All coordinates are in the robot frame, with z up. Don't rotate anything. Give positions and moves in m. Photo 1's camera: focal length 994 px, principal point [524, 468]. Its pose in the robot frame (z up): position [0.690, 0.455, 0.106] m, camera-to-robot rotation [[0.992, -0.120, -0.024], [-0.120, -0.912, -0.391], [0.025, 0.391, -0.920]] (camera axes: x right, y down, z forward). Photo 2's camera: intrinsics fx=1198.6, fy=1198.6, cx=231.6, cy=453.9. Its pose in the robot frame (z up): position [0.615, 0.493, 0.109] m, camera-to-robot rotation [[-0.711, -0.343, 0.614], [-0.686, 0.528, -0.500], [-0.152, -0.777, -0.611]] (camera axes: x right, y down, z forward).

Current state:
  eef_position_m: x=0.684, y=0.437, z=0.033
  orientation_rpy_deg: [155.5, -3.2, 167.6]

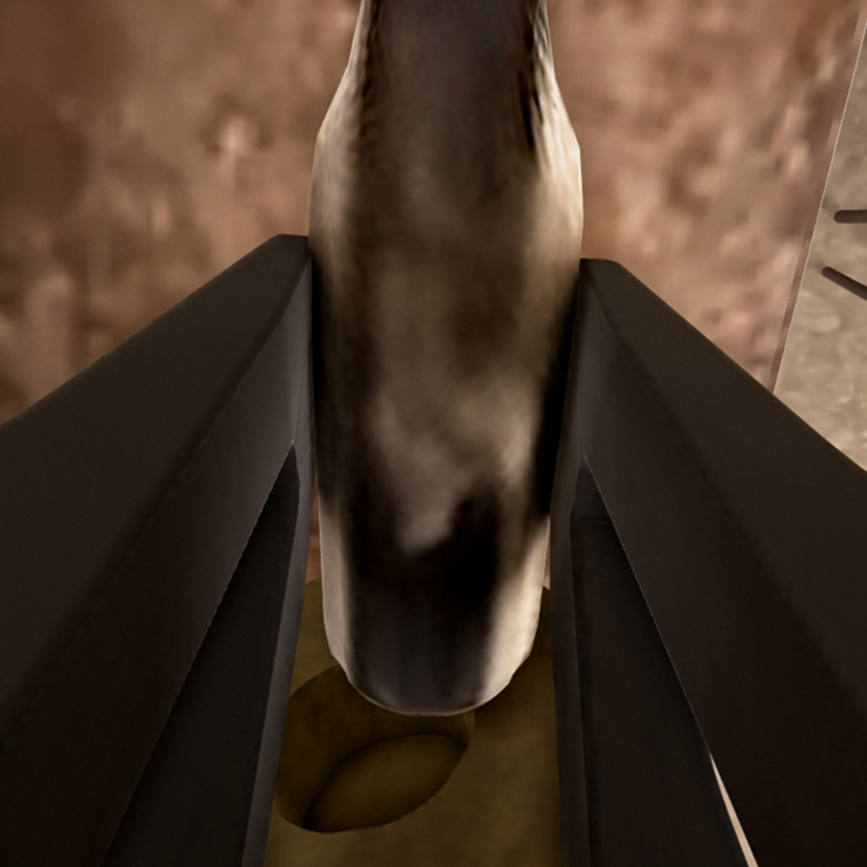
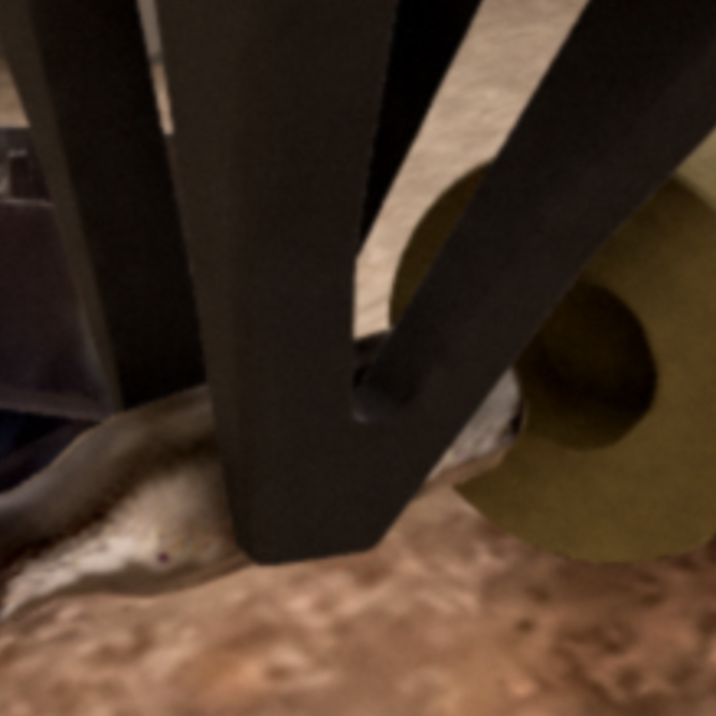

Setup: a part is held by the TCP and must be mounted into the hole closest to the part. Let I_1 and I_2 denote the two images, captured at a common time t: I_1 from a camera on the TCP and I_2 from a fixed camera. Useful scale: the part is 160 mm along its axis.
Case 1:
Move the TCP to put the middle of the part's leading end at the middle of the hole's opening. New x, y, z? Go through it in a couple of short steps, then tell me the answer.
Now at x=0.684, y=0.437, z=0.033
Move by x=-0.007, y=-0.006, z=0.002
x: 0.684 - 0.007 = 0.677
y: 0.437 - 0.006 = 0.431
z: 0.033 + 0.002 = 0.035
=> x=0.677, y=0.431, z=0.035
